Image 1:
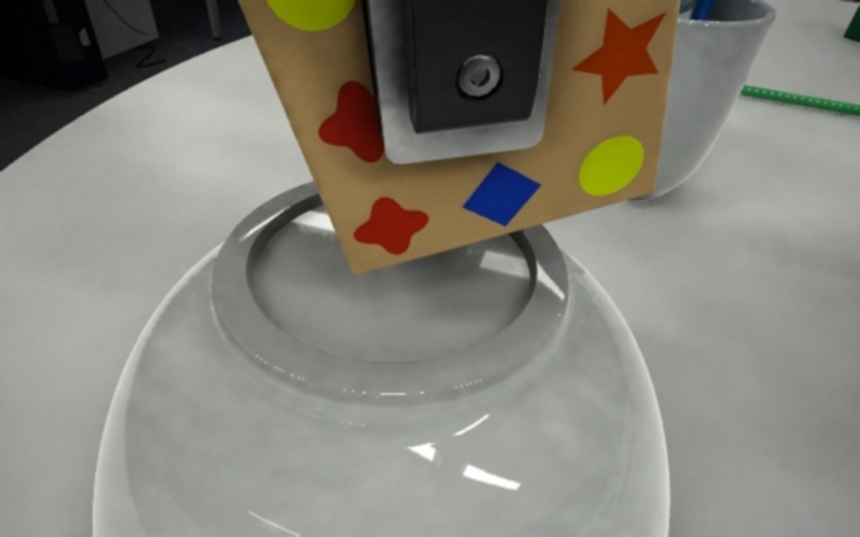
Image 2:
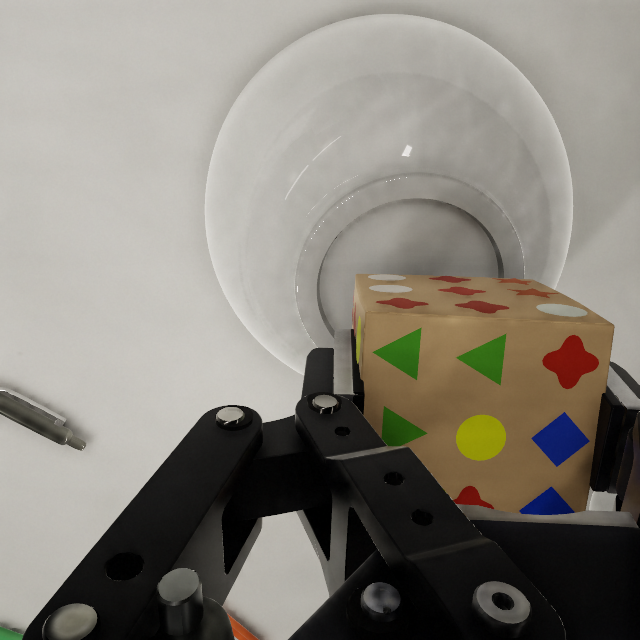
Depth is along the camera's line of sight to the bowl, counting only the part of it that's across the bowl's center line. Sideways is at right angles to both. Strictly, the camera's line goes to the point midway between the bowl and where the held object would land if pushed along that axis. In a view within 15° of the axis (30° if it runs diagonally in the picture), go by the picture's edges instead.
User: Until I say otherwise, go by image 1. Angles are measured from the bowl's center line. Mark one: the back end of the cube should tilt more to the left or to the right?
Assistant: right

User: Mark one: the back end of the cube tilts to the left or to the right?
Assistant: left

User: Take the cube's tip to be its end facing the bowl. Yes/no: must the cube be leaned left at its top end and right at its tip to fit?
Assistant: no

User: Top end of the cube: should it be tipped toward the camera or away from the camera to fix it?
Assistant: away

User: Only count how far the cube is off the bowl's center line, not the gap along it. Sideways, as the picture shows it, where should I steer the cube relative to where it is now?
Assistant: Further left

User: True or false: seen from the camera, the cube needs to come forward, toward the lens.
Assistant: True

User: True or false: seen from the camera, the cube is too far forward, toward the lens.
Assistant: False

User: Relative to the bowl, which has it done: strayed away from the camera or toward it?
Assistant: away
